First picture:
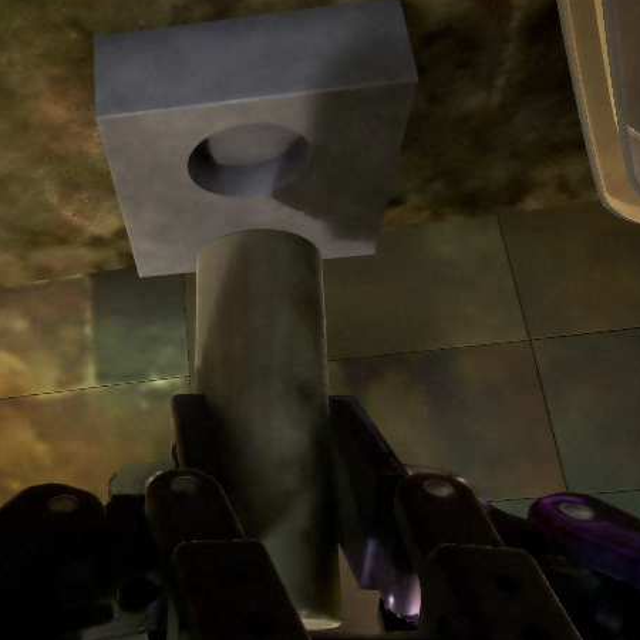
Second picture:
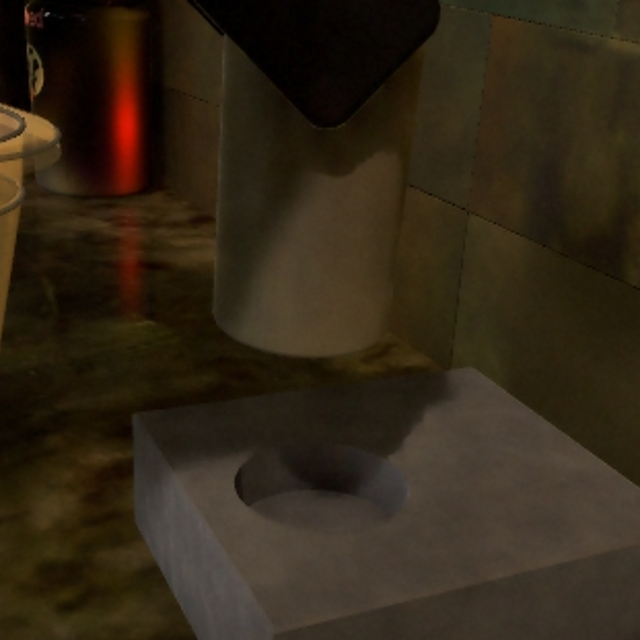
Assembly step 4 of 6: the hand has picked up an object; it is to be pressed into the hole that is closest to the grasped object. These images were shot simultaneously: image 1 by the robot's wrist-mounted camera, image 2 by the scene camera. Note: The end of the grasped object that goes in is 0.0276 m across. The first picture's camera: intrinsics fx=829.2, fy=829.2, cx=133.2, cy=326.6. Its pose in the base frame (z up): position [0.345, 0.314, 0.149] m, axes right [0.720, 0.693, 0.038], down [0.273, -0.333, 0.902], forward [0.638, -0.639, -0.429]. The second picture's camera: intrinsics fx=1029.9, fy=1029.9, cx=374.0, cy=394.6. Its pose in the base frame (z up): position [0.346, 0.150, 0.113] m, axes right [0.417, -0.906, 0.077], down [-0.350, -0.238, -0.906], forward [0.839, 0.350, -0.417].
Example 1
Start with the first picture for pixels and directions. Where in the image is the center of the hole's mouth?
x=248, y=162

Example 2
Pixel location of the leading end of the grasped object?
x=258, y=259

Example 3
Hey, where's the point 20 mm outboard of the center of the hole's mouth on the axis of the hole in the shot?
x=256, y=231

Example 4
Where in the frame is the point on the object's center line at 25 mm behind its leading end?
x=260, y=361

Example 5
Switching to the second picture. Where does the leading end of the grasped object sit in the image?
x=300, y=319

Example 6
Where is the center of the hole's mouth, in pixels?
x=322, y=483

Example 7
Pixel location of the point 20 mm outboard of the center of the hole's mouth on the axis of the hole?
x=329, y=377

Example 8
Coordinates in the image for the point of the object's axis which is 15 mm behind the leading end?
x=308, y=228

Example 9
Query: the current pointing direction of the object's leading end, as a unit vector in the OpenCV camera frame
[-0.11, 0.87, 0.48]

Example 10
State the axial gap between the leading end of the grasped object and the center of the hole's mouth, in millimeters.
31.0

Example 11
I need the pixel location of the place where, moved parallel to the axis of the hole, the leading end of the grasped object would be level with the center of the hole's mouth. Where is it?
x=292, y=491

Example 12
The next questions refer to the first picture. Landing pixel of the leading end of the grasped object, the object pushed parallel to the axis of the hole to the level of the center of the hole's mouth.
x=245, y=147

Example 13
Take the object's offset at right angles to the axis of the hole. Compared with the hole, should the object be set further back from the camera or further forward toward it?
Further back

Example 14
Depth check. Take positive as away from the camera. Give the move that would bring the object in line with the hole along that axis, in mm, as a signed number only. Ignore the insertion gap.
+6.0

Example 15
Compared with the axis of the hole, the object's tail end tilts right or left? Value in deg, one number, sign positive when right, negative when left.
-5

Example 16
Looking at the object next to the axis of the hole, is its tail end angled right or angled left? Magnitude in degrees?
5° left
